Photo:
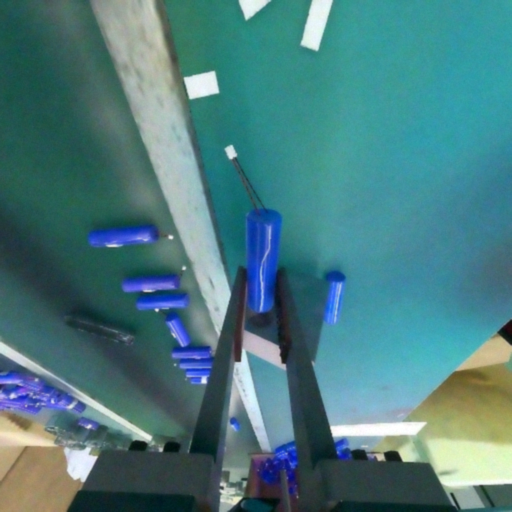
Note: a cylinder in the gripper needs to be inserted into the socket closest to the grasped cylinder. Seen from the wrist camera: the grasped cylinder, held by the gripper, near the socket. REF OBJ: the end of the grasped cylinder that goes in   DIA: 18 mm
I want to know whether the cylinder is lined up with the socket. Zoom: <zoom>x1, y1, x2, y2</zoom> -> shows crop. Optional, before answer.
<zoom>200, 210, 330, 340</zoom>
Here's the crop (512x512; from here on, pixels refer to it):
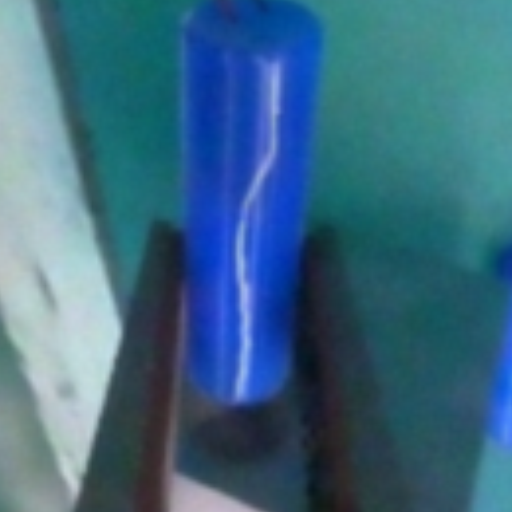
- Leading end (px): (237, 366)
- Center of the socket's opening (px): (237, 415)
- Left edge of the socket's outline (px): (183, 408)
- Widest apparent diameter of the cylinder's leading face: 101 px
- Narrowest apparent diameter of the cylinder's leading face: 80 px
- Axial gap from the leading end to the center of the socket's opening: 10.2 mm
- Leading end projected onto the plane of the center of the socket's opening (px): (233, 402)
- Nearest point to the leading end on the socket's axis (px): (241, 379)
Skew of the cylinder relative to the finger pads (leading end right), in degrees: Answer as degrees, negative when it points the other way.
1.4
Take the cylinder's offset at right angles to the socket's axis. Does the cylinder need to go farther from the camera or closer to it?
Closer to the camera, by 2.8 mm.
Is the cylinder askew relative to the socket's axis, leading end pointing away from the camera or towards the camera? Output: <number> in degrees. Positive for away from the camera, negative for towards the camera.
0.8
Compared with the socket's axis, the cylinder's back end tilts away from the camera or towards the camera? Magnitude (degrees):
0.8° towards
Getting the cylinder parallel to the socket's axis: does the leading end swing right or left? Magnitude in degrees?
3.3° left
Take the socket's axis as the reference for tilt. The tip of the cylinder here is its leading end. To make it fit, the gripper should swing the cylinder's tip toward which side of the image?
Left
